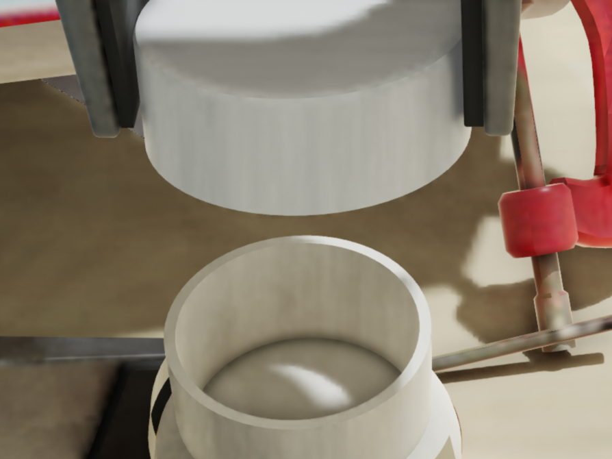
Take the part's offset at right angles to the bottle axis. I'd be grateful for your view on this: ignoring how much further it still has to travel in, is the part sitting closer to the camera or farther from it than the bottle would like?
farther

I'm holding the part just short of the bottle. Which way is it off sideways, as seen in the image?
Right.

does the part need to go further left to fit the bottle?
yes

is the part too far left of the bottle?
no

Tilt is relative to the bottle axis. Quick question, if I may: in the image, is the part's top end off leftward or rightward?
It is off 2° rightward.

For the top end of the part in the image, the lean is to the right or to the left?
right

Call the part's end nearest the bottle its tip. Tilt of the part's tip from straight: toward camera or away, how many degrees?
Toward, 10°

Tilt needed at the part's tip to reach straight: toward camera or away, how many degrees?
Away, 10°

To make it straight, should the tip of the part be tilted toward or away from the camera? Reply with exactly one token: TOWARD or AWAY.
AWAY
